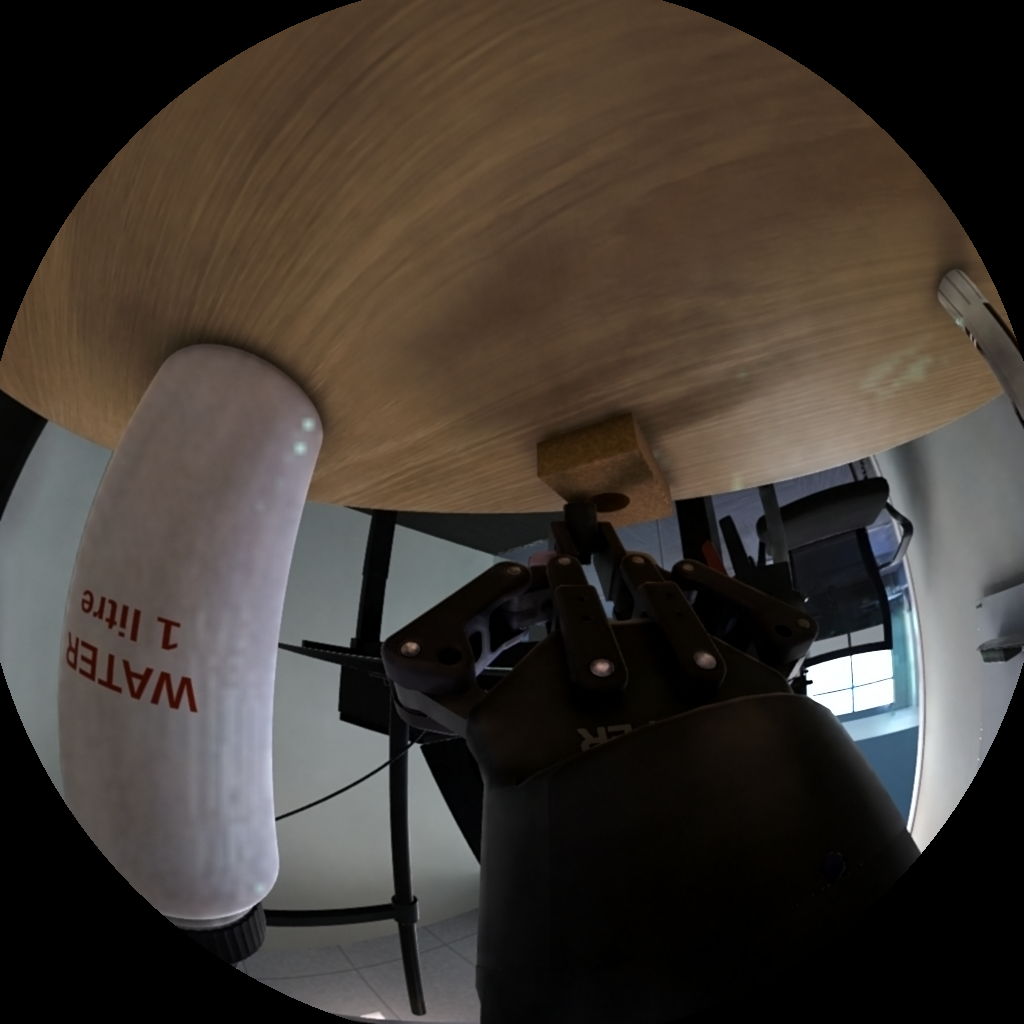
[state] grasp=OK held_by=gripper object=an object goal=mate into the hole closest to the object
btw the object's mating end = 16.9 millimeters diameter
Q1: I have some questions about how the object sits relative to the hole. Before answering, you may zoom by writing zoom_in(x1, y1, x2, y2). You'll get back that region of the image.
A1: zoom_in(490, 400, 680, 590)
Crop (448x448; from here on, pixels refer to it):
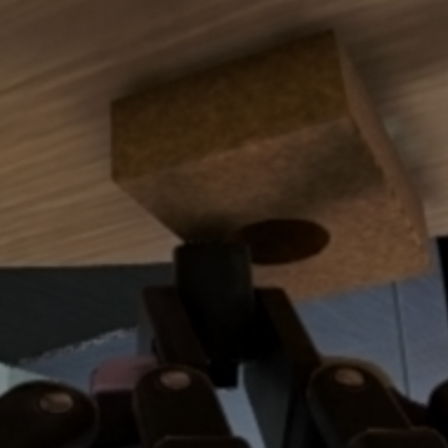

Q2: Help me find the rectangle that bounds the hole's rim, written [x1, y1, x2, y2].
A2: [223, 218, 331, 265]

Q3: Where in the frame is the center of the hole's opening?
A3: (276, 243)

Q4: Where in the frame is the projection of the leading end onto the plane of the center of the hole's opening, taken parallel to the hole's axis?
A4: (210, 233)

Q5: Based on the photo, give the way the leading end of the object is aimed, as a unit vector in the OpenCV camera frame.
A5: [0.01, -0.99, 0.17]

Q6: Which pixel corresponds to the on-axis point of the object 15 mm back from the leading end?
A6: (212, 321)

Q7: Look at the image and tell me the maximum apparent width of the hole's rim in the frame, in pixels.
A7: 109 px

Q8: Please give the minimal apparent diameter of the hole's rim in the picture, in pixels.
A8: 47 px

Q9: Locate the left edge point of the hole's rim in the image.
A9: (222, 247)

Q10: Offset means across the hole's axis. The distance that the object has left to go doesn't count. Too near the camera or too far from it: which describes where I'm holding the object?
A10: Too near the camera.

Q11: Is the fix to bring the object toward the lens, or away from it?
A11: Away from the lens, 7.2 mm.

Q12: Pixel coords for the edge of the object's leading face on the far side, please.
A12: (213, 254)

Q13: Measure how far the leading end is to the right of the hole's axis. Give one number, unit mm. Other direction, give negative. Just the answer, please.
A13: -13.6

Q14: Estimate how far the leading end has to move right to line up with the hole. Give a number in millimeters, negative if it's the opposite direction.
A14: 13.6

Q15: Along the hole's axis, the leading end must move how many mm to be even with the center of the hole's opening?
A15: 3.1 mm

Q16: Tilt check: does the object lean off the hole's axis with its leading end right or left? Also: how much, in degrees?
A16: Right, 3 degrees

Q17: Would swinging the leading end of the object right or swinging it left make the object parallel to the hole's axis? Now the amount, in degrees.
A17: Left, 3 degrees

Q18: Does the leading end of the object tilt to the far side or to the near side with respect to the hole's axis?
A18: Near side

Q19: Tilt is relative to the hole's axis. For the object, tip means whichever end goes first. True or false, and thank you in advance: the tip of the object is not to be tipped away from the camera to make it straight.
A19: False

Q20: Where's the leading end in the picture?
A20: (211, 247)

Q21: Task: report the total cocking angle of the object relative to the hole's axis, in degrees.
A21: 15 degrees
